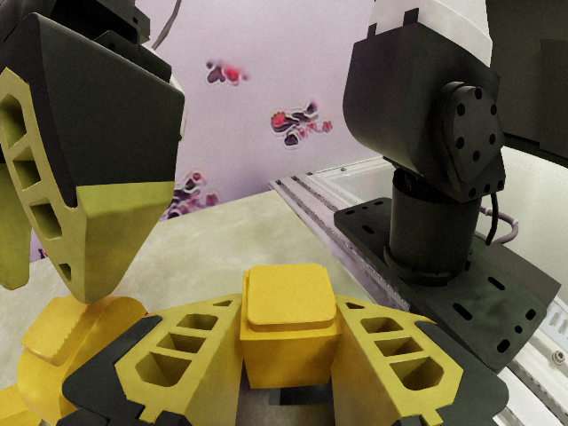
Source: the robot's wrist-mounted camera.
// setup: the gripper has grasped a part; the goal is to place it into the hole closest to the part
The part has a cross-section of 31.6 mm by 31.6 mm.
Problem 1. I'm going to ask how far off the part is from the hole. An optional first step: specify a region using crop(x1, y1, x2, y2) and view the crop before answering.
crop(170, 216, 380, 426)
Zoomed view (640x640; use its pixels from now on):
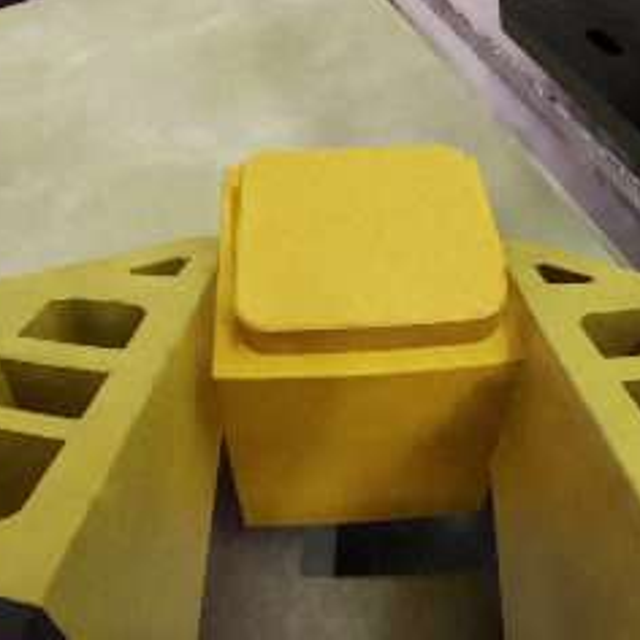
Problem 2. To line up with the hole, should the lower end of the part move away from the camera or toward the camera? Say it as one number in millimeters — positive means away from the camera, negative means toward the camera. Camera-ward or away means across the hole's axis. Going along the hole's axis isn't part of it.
-9
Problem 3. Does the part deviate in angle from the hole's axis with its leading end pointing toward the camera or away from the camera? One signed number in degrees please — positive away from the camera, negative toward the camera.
3
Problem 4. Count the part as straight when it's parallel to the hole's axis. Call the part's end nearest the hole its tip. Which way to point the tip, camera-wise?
Toward the camera.
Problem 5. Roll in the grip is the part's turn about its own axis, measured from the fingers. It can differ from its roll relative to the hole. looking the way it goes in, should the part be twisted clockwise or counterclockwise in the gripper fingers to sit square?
clockwise
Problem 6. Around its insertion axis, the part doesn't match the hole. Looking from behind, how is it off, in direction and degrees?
Counter-clockwise by 6°
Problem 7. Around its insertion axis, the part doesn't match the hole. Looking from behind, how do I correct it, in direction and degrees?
Clockwise by 6°
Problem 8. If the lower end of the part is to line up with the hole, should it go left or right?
right
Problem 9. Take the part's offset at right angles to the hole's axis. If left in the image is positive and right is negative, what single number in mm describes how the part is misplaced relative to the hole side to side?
+7 mm
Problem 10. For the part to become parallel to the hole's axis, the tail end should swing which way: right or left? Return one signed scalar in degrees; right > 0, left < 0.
-9
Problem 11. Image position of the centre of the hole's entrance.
[420, 473]
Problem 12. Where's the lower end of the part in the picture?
[355, 426]
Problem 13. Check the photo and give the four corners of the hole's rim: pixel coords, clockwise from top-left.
[315, 389], [523, 373], [547, 562], [299, 577]
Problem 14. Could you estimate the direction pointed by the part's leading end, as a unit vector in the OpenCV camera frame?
[-0.01, 0.88, 0.48]
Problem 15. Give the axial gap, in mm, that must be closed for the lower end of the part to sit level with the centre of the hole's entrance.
3 mm
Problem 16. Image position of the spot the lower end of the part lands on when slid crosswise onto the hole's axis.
[418, 463]
